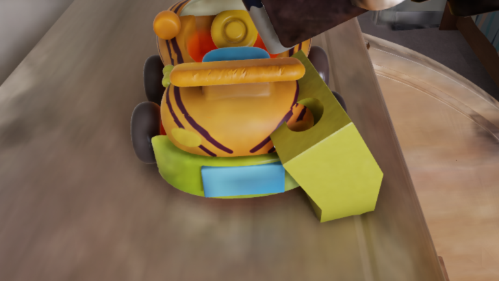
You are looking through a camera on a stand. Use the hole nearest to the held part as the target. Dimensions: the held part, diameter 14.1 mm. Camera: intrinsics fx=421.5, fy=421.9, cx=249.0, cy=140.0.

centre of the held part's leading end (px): x=289, y=46
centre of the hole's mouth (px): x=304, y=114
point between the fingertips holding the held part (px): x=270, y=9
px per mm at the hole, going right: 2.8
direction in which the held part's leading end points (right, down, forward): [0.46, 0.76, 0.45]
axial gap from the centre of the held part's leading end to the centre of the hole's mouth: 24 mm
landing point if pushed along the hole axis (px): x=316, y=90

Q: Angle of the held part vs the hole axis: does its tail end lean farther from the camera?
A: yes

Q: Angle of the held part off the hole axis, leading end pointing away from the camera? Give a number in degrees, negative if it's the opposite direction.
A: -16.4

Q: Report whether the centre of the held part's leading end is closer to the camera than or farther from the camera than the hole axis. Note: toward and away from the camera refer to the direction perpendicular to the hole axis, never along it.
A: farther

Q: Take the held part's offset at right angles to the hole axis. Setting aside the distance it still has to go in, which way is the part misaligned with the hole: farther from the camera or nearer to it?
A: Farther
